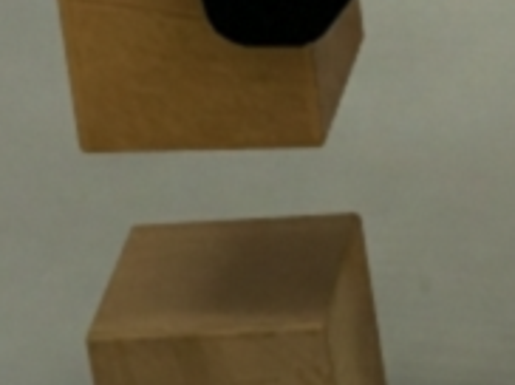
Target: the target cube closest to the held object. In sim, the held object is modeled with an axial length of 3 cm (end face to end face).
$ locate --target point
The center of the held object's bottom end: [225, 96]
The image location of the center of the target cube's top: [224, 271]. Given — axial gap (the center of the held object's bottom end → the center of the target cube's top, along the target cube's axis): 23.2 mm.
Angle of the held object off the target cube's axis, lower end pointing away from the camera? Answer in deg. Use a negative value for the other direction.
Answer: +1.5

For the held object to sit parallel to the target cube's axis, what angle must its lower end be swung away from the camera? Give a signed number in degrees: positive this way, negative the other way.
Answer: -1.5

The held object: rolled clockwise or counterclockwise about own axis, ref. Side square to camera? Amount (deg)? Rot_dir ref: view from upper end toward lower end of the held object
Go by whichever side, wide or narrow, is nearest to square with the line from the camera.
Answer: Clockwise, 14.3°
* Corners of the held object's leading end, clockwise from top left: [130, 45], [366, 39], [325, 150], [78, 156]
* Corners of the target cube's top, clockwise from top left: [129, 222], [363, 208], [325, 324], [81, 337]
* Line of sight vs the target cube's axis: 63.6°
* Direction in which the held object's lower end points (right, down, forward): [0.10, 0.90, 0.42]
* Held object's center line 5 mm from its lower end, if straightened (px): [219, 59]
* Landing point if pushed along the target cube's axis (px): [253, 267]
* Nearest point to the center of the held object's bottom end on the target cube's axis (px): [196, 100]
